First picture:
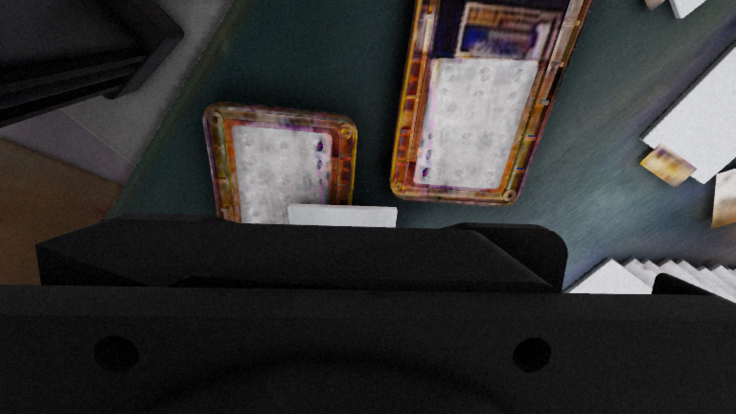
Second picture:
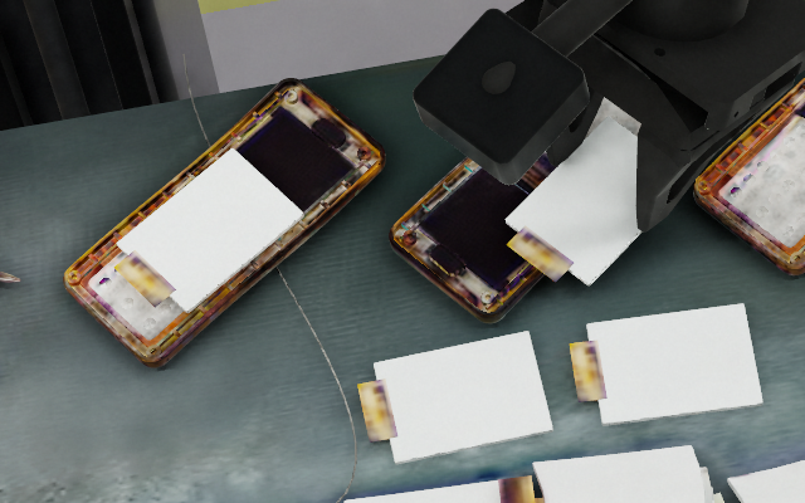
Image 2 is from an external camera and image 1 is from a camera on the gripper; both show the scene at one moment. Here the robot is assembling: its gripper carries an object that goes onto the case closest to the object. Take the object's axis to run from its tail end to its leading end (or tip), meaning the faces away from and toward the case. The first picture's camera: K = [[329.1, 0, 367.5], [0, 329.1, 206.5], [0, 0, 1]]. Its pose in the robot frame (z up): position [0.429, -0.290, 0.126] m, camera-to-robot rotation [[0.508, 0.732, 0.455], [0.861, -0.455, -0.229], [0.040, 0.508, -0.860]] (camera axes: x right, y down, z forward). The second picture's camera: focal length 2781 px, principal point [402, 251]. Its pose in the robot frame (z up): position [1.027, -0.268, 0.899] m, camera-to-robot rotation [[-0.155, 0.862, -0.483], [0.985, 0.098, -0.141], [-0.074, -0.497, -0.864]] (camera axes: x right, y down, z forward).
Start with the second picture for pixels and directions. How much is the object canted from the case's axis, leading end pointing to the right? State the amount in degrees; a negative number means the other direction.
1
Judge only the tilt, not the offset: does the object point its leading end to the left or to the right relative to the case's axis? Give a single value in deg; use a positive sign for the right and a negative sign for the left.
1
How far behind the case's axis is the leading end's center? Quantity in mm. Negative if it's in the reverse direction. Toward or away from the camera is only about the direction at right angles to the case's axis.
-17.4
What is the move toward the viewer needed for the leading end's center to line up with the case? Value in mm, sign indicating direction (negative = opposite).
-17.4
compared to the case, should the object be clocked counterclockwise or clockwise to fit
clockwise
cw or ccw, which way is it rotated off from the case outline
ccw
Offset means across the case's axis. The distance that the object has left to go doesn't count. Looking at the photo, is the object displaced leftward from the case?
No
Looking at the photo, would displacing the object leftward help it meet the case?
Yes
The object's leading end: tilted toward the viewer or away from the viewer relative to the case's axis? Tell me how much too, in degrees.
Away, 2 degrees
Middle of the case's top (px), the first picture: [284, 250]
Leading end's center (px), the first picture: [341, 261]
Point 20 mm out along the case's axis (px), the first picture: [275, 282]
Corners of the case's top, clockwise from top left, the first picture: [194, 101], [359, 115], [340, 343], [234, 340]
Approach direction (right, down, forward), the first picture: [-0.04, -0.51, 0.86]
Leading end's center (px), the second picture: [599, 201]
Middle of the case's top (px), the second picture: [548, 172]
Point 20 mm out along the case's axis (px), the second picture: [547, 144]
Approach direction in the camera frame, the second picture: [0.07, 0.50, 0.86]
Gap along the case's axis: 6.7 mm
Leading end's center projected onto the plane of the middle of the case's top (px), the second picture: [599, 210]
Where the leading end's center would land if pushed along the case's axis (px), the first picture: [341, 252]
